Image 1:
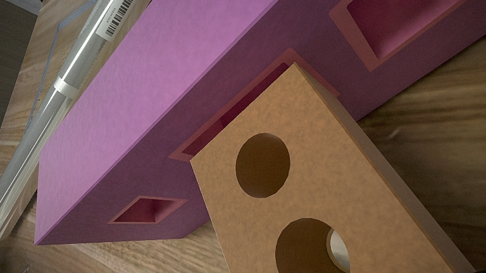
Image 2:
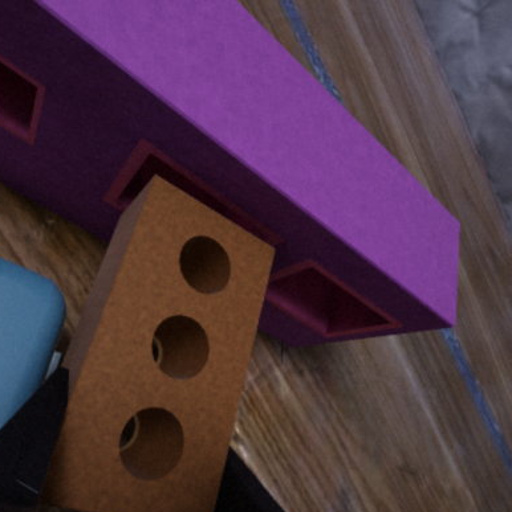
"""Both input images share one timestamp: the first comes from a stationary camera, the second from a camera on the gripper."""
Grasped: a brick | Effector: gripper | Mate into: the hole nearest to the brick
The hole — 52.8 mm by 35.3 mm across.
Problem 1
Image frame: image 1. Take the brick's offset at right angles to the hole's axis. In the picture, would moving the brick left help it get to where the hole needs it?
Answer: Yes
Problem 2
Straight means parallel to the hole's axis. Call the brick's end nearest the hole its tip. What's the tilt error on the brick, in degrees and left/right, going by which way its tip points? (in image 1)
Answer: 3.6° left
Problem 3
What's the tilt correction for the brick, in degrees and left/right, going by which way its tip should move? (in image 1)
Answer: 3.6° right
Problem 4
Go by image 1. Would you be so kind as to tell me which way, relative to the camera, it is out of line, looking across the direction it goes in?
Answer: Toward the camera
